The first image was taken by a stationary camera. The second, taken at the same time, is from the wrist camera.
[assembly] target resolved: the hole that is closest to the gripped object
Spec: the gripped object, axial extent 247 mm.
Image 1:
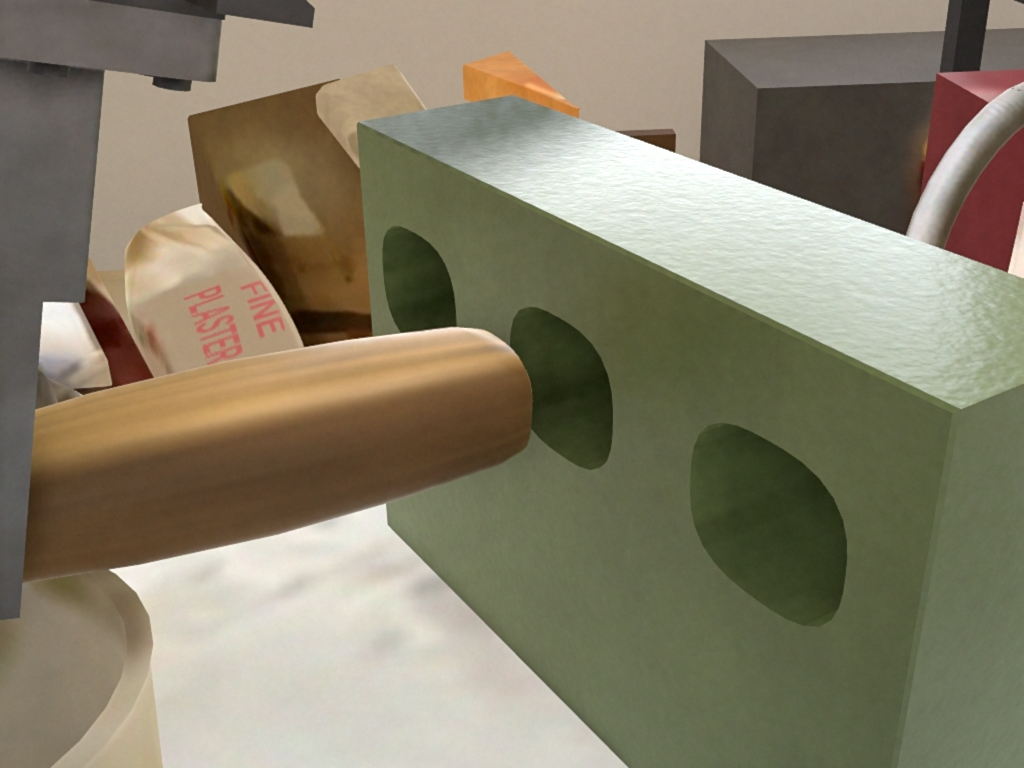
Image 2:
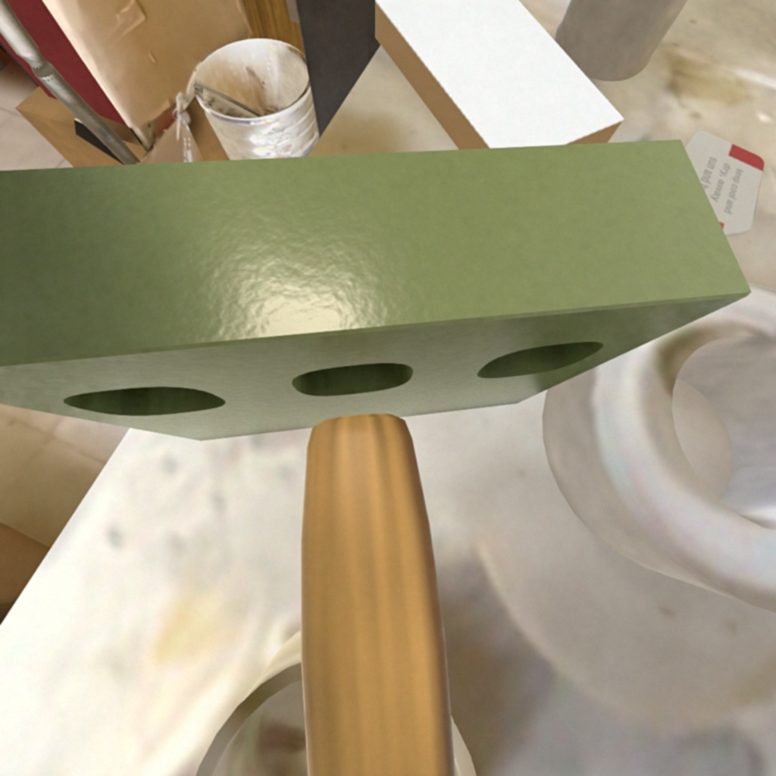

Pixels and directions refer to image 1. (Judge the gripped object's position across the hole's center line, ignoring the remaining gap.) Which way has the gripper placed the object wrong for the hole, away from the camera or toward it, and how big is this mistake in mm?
Toward the camera, 2.0 mm.
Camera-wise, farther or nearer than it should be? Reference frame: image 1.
Nearer
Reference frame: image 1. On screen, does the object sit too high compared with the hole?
Yes
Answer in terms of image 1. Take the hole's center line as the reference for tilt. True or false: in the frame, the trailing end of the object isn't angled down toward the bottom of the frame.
True
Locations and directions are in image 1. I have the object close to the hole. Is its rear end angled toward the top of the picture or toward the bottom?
Top
